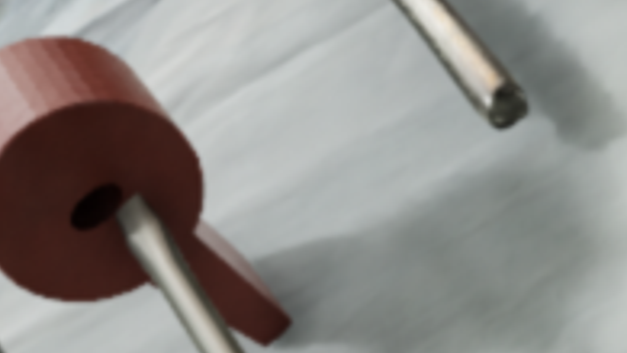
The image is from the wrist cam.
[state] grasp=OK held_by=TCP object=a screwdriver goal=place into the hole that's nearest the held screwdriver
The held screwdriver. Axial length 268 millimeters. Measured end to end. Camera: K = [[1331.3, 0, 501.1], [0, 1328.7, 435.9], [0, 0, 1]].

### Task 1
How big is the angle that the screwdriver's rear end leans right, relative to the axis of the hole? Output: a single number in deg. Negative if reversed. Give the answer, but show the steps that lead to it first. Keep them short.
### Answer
Leading end at (126, 204)
50 mm back along its center line: (206, 328)
If it were straight, that would be at (210, 328)
The difference has a component of 3.5 px left
At about 5.16 px/mm, that's 3.5 / 5.16 = 0.7 mm
Its rear end leans asin(0.7 / 50) = 1° that way, so its leading end points right
So: -1
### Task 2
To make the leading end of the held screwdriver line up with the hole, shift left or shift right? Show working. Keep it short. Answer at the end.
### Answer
Leading end at (126, 204), hole at (96, 207)
Gap along the axis ≈ 2.7 mm
Pushed straight in, it lands at (122, 199)
Its miss has a component of 26.6 px right
Scale that way ≈ 4.6 px/mm
Offset = 26.6 / 4.6 = 5.8 mm
So: Left
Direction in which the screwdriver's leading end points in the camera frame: [-0.49, -0.60, 0.64]
